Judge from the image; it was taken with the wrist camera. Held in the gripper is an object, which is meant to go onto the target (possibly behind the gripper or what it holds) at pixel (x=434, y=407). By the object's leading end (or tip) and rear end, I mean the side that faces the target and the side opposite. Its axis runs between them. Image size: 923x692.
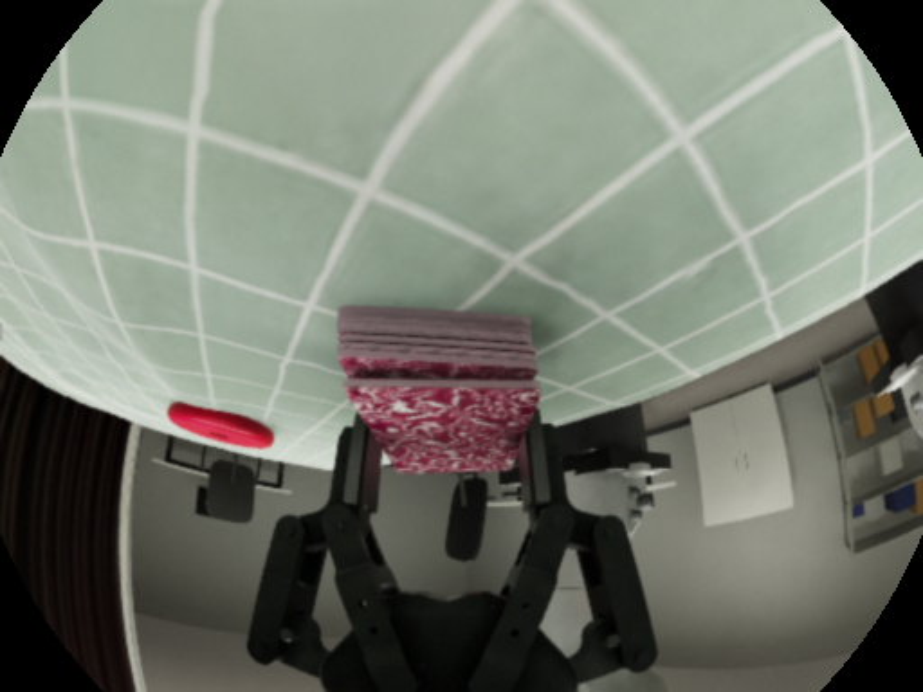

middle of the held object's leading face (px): (447, 434)
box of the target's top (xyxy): [333, 354, 543, 434]
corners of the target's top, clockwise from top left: (333, 354), (543, 364), (489, 434), (375, 429)
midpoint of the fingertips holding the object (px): (448, 426)
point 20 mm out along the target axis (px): (433, 458)
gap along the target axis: 10 mm
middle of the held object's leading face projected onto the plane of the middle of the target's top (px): (448, 410)
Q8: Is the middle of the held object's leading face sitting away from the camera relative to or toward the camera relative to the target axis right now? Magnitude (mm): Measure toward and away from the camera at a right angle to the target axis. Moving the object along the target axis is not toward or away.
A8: Can't tell exactly from this view: probably between 4 mm toward and 6 mm away. A closer look or another angle would help.
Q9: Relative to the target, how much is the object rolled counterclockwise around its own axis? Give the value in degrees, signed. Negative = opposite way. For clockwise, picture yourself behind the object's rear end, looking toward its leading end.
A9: 7
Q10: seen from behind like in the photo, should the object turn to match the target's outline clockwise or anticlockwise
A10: clockwise
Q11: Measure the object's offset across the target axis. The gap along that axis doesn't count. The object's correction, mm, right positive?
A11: -5 mm
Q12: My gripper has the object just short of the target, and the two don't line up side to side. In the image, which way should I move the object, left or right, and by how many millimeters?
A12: Left, 5 mm
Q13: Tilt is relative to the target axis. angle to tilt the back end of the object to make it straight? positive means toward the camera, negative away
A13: -9°
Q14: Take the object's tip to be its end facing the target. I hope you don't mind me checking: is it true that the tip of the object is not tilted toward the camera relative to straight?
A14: Yes
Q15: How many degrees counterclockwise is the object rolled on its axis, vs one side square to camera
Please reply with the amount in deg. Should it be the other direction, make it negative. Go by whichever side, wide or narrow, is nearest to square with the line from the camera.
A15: 4
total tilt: 9°
